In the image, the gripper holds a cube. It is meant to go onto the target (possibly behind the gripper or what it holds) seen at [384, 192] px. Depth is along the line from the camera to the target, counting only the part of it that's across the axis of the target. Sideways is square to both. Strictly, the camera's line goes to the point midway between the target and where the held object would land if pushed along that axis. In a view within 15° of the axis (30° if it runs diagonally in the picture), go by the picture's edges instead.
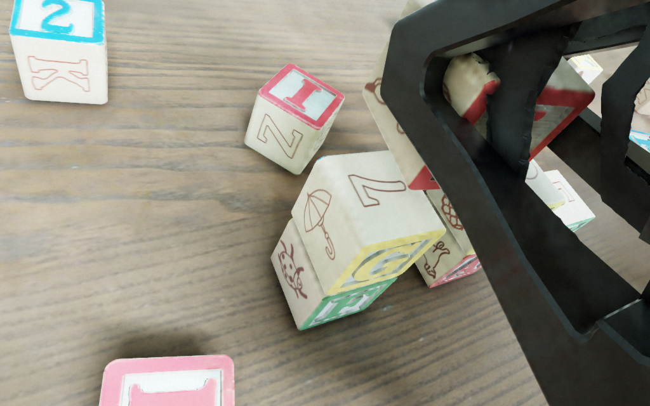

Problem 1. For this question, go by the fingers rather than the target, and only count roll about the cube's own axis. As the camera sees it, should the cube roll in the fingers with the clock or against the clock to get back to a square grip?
against the clock
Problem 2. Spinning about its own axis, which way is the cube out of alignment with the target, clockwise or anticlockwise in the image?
It's out clockwise.
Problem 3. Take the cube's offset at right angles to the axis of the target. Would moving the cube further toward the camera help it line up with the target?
Yes
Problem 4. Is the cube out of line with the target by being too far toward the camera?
No
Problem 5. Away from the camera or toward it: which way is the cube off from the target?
away
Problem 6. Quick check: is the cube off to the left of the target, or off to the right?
It's off to the right.
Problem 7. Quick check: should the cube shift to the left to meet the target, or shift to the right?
It should shift to the left.
